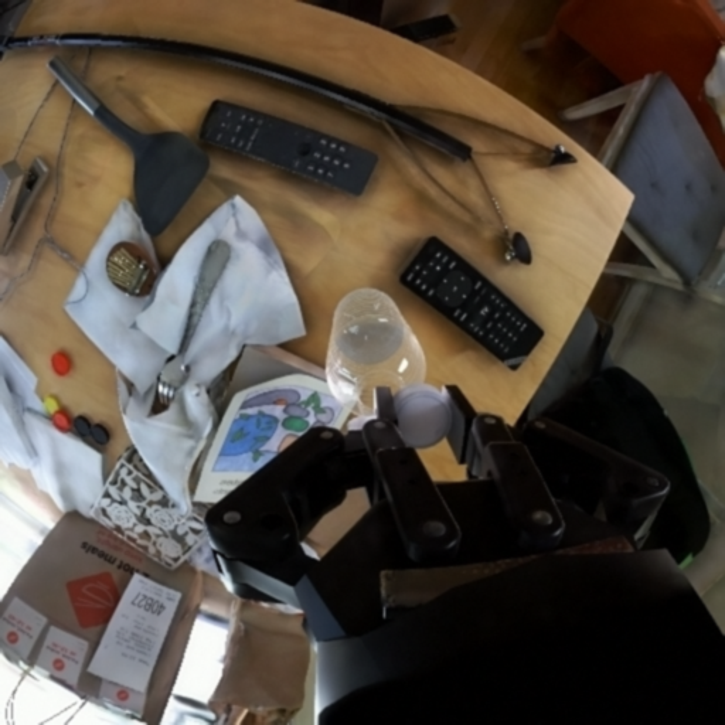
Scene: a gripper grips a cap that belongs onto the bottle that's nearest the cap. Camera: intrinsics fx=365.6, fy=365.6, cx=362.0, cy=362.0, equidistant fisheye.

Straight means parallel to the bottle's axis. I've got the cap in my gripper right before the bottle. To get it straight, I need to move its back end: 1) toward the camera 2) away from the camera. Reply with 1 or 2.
2
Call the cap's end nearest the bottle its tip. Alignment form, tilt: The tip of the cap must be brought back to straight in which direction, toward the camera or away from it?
The tip must be brought back 8° toward the camera.
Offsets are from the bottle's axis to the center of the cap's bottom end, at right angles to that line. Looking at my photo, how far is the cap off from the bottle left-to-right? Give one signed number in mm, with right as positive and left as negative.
+15.1 mm
